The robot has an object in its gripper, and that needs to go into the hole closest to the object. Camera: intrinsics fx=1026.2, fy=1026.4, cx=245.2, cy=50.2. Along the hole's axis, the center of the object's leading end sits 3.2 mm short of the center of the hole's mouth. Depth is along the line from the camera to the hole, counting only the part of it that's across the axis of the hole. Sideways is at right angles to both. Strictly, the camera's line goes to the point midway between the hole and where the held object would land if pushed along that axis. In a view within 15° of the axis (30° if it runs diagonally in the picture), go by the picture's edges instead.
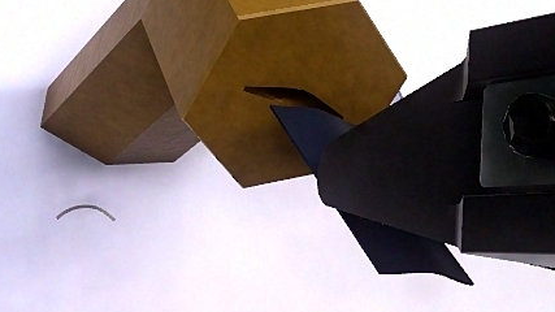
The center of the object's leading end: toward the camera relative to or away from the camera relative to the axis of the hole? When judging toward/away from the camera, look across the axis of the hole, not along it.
Away
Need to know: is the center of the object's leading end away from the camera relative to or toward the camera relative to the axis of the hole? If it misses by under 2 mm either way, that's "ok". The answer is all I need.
ok
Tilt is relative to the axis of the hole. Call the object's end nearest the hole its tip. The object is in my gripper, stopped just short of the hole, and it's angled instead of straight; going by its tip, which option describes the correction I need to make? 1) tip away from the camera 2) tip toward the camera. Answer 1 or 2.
1
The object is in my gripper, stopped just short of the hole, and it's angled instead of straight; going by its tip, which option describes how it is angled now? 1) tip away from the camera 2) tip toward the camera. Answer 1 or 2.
2
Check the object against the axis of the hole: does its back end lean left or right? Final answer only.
Right
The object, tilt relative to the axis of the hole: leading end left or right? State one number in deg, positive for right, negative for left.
-3.2
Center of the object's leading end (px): (315, 112)
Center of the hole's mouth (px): (298, 98)
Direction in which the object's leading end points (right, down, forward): [-0.36, -0.54, 0.76]
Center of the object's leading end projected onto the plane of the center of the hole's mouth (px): (308, 99)
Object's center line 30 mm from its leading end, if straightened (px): (404, 261)
